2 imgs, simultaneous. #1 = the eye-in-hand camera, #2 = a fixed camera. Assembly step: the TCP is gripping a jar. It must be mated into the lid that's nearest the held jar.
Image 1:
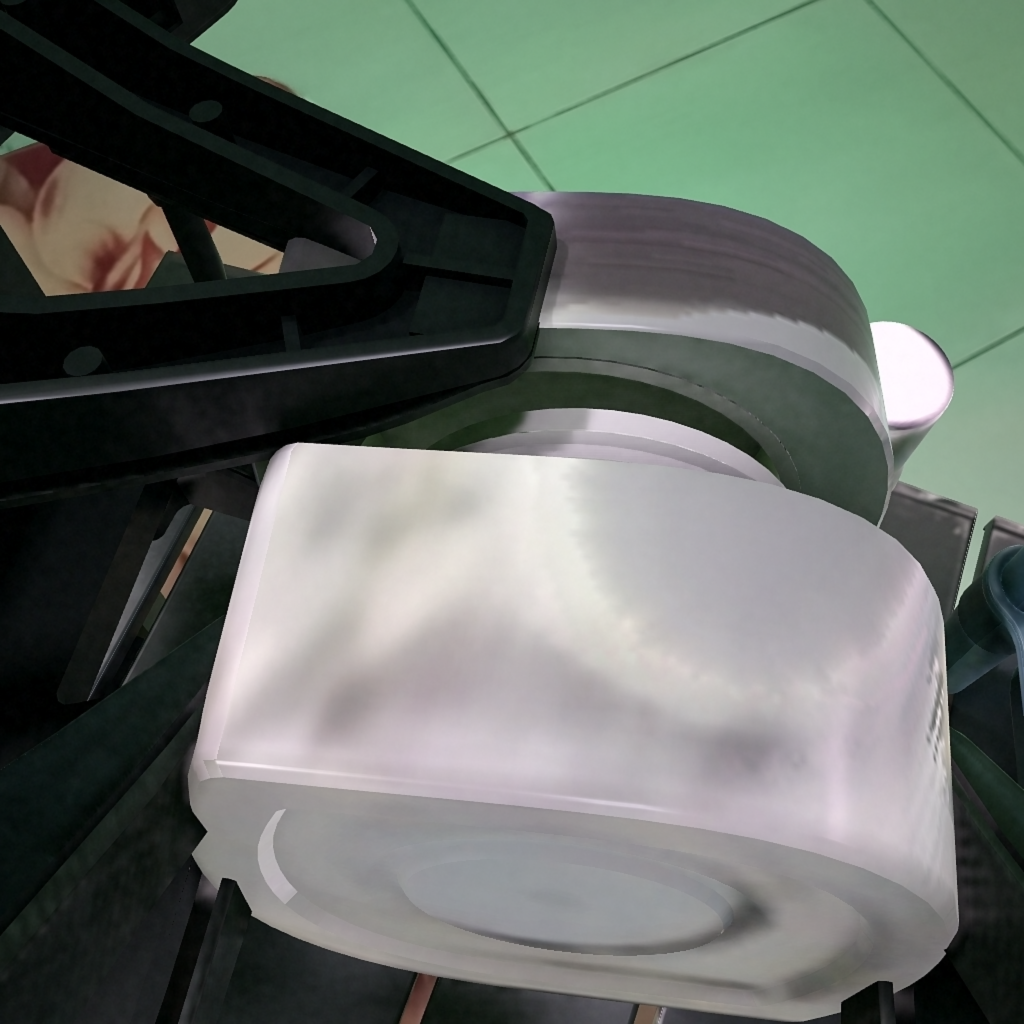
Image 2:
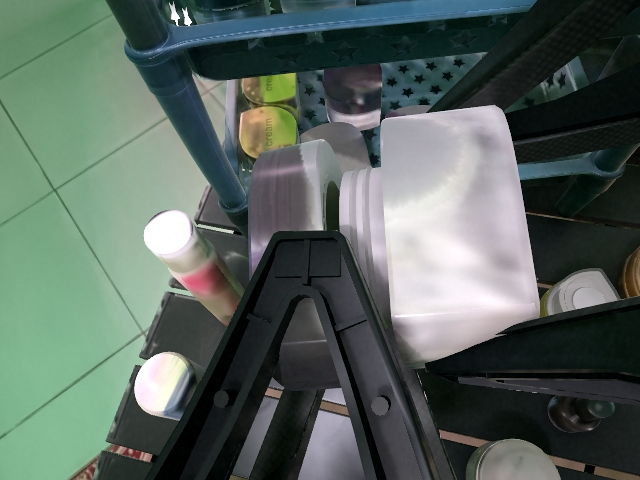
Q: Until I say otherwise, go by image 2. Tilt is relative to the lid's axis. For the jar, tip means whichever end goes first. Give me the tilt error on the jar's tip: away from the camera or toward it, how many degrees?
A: Away from the camera, 2°

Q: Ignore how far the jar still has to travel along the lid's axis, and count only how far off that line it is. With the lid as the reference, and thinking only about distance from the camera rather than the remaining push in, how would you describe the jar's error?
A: Further from the camera than the target

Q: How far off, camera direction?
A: 1.1 mm too far from the camera.

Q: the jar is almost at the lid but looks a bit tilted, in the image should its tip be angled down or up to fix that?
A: its tip should be angled down.

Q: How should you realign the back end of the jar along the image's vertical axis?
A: Tilt it up

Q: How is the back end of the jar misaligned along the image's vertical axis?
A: Tilted down

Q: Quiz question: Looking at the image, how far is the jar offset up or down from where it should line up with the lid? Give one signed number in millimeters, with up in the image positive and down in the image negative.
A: +2.7 mm

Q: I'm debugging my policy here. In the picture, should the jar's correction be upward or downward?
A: Downward

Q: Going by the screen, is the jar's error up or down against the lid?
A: The error is up on the screen.
